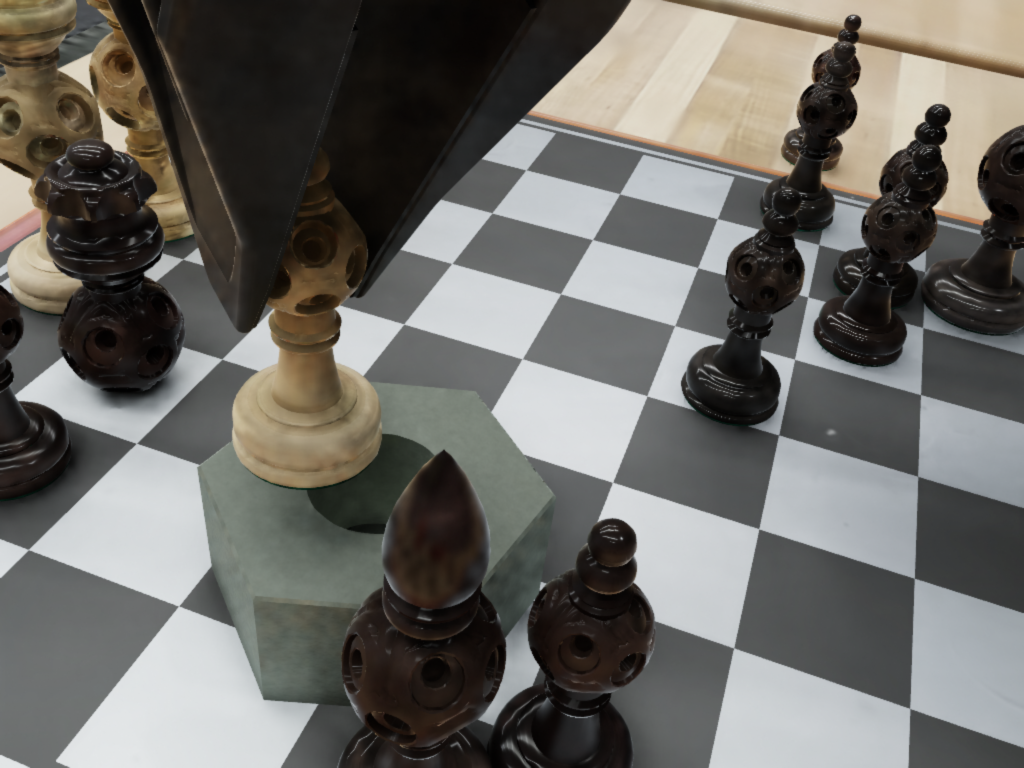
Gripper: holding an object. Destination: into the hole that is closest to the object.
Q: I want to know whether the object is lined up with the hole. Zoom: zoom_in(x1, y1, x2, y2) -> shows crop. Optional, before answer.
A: zoom_in(0, 180, 490, 670)
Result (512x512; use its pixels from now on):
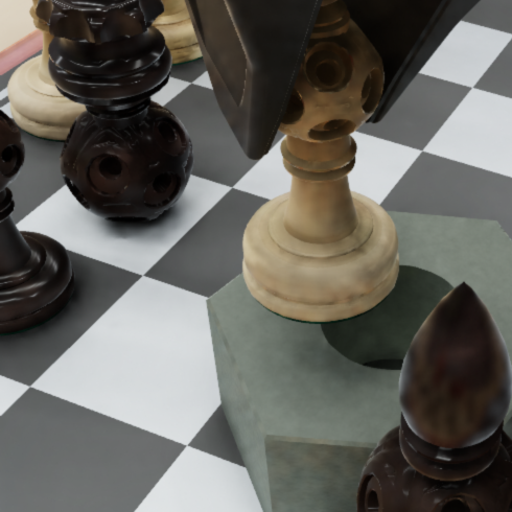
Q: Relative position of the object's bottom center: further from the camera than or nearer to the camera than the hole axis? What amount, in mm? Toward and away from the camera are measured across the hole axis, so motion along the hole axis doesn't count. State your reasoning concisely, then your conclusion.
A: Bottom at (323, 271), hole at (395, 314)
Gap along the axis ≈ 15.9 mm
Pushed straight in, it lands at (325, 330)
Its miss has a component of 14.7 px nearer to the camera
Scale that way ≈ 3.62 px/mm
Offset = 14.7 / 3.62 = 4.1 mm
Final answer: 4.1 mm nearer
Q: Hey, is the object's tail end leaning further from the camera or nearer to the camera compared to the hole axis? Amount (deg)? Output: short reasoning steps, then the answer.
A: Bottom at (323, 271)
50 mm back along its center line: (314, 34)
If it were straight, that would be at (312, 35)
The difference has a component of 1.3 px further from the camera
At about 3.26 px/mm, that's 1.3 / 3.26 = 0.4 mm
Its tail end leans asin(0.4 / 50) = 0° that way
Final answer: 0°
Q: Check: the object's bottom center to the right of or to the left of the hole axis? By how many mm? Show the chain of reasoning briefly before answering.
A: Bottom at (323, 271), hole at (395, 314)
Gap along the axis ≈ 15.9 mm
Pushed straight in, it lands at (325, 330)
Its miss has a component of 69.8 px to the left
Scale that way ≈ 5.1 px/mm
Offset = 69.8 / 5.1 = 13.7 mm
Final answer: 13.7 mm left
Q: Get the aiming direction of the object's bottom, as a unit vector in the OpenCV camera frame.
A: [-0.10, 0.77, 0.62]
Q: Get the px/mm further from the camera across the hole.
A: 3.5
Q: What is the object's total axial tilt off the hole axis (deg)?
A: 1
